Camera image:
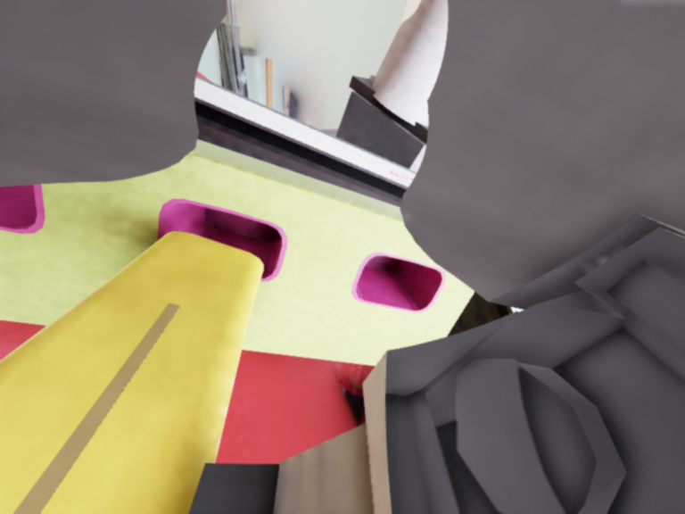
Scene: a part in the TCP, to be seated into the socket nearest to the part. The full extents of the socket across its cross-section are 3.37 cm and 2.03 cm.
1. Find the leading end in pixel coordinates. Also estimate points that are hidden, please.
(219, 256)

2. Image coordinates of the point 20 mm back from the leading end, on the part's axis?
(187, 304)

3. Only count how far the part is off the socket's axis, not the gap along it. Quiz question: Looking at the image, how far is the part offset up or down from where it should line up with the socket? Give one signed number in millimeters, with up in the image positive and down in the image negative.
-2.4 mm

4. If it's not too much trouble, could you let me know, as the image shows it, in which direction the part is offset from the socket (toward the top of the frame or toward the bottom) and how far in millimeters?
Toward the bottom of the frame, 2.4 mm

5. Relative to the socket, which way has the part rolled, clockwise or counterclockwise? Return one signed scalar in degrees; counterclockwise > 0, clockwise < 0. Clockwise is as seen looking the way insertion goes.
-6

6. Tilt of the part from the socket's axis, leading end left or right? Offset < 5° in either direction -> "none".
right

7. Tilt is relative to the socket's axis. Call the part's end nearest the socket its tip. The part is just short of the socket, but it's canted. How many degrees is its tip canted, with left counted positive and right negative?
-6°

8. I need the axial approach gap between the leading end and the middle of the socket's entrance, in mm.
4.0

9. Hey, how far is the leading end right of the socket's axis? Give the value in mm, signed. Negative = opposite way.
-1.2

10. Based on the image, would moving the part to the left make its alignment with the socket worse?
Yes

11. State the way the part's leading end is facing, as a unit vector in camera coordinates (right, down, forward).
[-0.05, -0.57, 0.82]

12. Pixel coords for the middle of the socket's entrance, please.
(225, 243)

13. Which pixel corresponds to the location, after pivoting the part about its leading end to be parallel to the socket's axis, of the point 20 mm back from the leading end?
(193, 292)

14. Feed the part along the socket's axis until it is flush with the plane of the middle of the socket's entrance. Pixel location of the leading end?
(223, 250)

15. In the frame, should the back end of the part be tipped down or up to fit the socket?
up

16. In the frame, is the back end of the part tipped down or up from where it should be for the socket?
down

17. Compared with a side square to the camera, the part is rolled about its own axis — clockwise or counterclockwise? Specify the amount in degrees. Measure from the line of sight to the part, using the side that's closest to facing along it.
14° counterclockwise
